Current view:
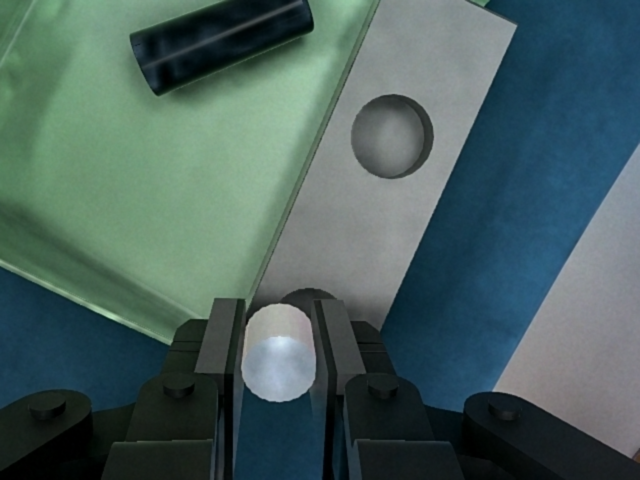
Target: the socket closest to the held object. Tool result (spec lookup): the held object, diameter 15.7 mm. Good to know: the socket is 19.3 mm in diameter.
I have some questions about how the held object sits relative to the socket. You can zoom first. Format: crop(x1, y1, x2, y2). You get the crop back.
crop(190, 200, 460, 470)
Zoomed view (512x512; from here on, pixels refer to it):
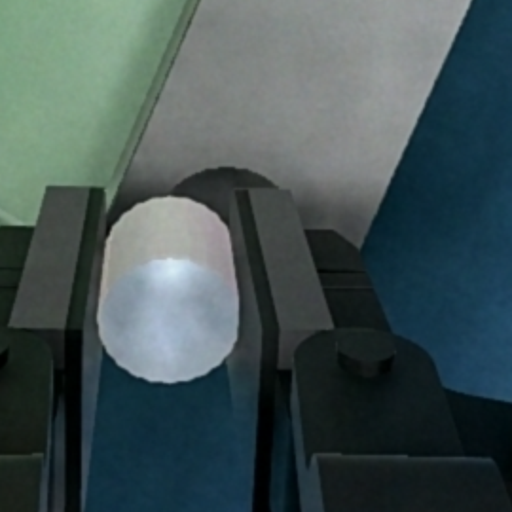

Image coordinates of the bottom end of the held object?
(169, 255)

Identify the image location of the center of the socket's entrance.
(225, 242)

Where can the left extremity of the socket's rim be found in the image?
(148, 250)

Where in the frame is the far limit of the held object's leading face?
(176, 313)

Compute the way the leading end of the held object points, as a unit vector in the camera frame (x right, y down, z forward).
[-0.06, -0.31, 0.95]

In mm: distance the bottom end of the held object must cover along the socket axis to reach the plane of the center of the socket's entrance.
5.6 mm

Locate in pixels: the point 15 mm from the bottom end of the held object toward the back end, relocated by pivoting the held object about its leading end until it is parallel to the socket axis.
(170, 295)

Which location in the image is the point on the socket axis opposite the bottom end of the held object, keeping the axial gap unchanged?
(227, 254)

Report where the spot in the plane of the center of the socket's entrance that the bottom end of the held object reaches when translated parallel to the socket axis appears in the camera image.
(169, 242)

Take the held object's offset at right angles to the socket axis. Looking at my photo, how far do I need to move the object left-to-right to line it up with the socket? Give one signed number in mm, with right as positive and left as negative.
+7.0 mm

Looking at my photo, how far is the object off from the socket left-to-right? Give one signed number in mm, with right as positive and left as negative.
-7.0 mm

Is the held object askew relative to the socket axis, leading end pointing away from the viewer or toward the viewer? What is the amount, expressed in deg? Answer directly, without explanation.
toward, 10°

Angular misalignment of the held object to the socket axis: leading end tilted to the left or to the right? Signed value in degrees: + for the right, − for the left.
+1

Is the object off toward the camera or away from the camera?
toward the camera

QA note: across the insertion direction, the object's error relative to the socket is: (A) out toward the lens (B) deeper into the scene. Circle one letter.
A
